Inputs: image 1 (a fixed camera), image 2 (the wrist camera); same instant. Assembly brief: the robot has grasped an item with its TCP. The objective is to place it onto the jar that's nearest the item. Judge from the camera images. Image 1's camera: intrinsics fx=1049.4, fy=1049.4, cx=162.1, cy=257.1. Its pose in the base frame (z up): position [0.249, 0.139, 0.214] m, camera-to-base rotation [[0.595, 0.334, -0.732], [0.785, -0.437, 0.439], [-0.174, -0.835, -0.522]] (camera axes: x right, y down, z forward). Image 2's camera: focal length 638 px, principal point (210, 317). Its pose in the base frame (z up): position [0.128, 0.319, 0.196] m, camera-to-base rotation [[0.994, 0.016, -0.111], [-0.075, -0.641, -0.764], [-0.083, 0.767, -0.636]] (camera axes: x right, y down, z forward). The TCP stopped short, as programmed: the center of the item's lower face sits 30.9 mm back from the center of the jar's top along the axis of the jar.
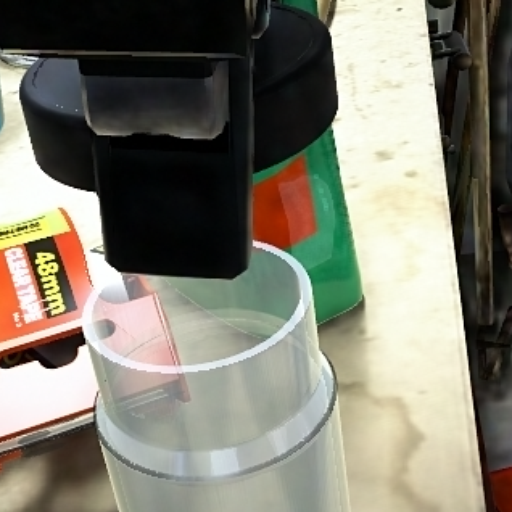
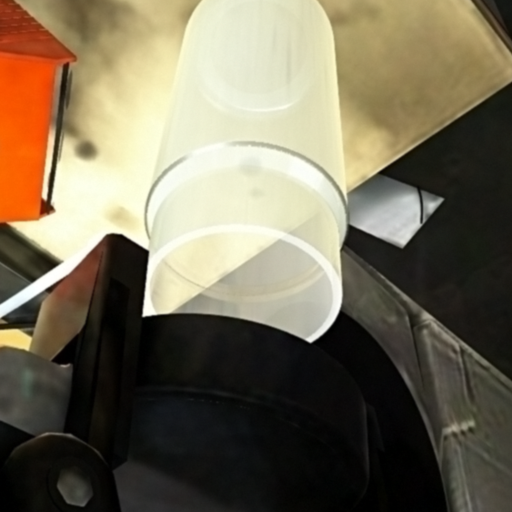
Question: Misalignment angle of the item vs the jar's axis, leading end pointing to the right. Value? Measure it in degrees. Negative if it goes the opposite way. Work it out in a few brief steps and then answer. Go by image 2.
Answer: Leading end at (208, 412)
10 mm back along its center line: (201, 467)
If it were straight, that would be at (202, 467)
The difference has a component of 1.1 px to the left
At about 6.42 px/mm, that's 1.1 / 6.42 = 0.2 mm
Its back end leans asin(0.2 / 10) = 1° that way, so its leading end points to the right
So: 1
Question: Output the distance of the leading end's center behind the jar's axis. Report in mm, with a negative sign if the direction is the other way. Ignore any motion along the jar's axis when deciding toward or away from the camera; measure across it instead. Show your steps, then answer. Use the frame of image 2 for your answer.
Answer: Image 2: leading end at (208, 412), jar at (240, 299)
Image 1: leading end at (184, 122), jar at (195, 299)
Let g be the gap along the axis, d the offset away from image 2's camera, and s the offset to the right in image 2
s ≈ -4.1 mm
In image 2 it looks 19.0 mm out along the axis: 0.75 g + 0.66 d + 0.01 s = 19.0
In image 1 it looks 29.2 mm out along the axis: 0.83 g - 0.25 d - 0.5 s = 29.2
Solving: g = 30.8 mm, d = -6.2 mm
So: -6.2
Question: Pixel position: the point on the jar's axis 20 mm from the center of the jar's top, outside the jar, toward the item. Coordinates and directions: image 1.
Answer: (176, 201)
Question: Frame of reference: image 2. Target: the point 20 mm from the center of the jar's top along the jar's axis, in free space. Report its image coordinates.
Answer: (234, 381)
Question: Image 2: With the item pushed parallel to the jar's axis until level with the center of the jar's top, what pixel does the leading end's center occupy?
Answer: (221, 276)
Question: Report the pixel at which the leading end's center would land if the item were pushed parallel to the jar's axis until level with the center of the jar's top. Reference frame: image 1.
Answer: (212, 275)
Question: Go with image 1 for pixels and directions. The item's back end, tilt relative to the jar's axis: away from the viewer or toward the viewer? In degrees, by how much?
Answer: Away, 1°
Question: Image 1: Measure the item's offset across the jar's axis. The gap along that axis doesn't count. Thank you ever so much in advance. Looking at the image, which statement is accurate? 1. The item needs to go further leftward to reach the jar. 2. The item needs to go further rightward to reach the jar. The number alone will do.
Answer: 1
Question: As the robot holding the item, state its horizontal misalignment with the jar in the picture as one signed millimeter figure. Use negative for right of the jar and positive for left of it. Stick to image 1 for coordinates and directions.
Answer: -3.7 mm
